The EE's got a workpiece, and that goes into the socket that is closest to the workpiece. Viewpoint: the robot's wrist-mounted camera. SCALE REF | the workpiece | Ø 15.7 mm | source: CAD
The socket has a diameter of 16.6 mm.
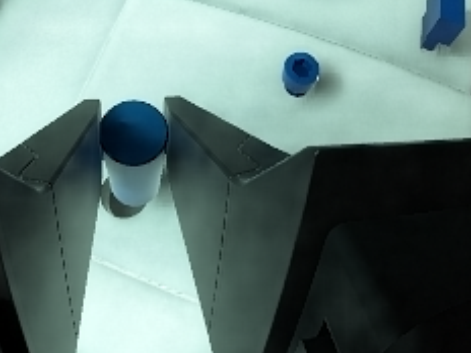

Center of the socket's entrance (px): (124, 193)
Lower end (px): (135, 182)
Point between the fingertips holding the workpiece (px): (127, 118)
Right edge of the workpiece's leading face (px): (159, 182)
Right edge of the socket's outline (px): (148, 192)
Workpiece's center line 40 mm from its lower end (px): (133, 144)
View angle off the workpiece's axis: 13°
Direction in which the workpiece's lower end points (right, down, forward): [0.01, 0.33, 0.94]
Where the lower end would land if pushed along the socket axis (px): (138, 187)
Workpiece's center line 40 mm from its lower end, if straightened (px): (108, 146)
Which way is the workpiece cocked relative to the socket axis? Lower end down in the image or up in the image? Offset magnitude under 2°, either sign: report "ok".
ok
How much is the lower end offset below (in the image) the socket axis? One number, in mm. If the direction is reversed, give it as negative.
-1.8
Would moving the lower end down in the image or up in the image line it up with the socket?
Down
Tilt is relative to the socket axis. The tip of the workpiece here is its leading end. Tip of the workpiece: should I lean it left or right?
Right.
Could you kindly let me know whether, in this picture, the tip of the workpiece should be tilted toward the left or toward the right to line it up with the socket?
The tip should be tilted toward the right.
